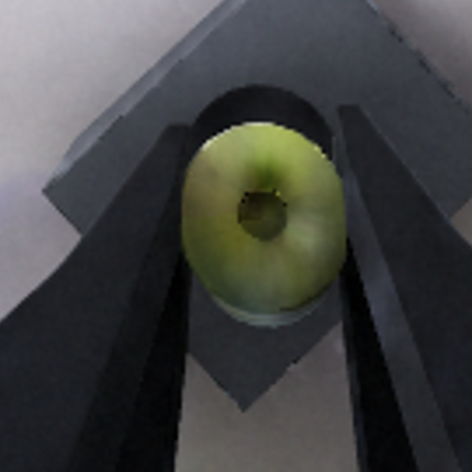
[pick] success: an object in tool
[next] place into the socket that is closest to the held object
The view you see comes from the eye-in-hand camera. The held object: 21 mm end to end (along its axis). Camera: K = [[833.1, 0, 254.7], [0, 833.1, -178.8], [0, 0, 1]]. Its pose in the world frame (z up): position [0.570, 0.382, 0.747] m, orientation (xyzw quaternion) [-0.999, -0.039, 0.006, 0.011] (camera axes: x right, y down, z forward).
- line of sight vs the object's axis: 9 deg
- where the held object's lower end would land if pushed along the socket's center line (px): (264, 164)
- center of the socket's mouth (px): (262, 165)
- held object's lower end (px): (264, 239)
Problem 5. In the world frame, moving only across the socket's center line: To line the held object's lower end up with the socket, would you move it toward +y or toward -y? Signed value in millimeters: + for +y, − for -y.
-0.3
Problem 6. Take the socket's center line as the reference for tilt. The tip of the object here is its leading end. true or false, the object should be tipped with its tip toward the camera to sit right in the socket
true
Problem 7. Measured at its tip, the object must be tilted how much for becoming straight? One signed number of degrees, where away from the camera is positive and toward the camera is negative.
-34°
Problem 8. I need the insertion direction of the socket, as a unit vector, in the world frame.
[0.00, 0.00, -1.00]
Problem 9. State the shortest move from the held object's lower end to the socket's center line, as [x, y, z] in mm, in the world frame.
[-0.4, -0.3, 0.0]
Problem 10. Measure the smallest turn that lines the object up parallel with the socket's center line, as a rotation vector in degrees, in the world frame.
[34, 3, 0]
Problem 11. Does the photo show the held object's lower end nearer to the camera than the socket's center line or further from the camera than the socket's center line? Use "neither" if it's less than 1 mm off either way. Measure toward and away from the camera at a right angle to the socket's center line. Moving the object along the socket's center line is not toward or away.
neither
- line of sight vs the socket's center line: 21 deg
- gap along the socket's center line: 25.8 mm
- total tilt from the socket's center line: 34 deg
